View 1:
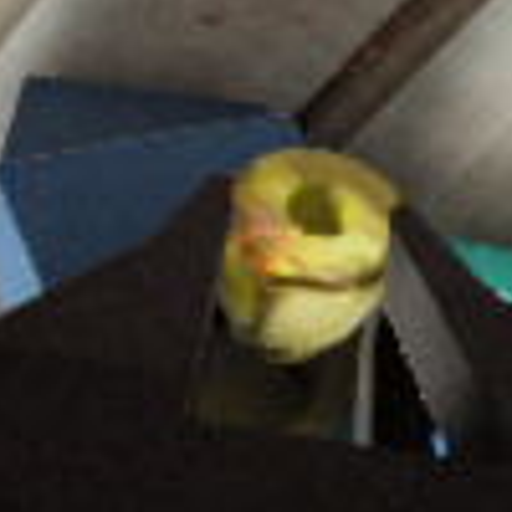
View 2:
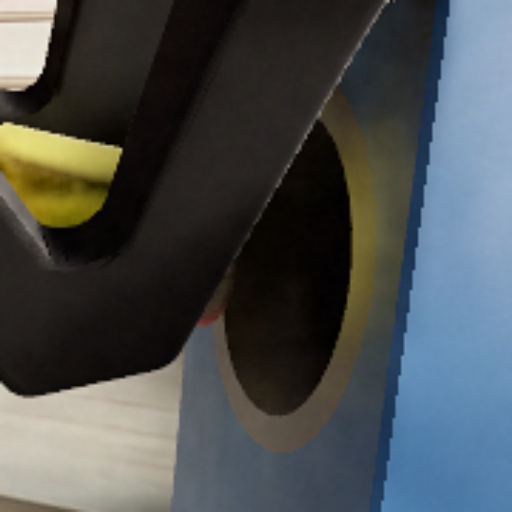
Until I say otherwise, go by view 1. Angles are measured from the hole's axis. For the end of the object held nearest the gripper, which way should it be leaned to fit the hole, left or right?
right

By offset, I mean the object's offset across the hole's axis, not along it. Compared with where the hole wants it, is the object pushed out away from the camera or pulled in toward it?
Pushed out

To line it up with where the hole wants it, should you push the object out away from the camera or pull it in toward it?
Pull in

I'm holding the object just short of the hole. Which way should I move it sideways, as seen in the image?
Left.

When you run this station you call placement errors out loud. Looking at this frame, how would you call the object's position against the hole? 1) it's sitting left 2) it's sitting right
2
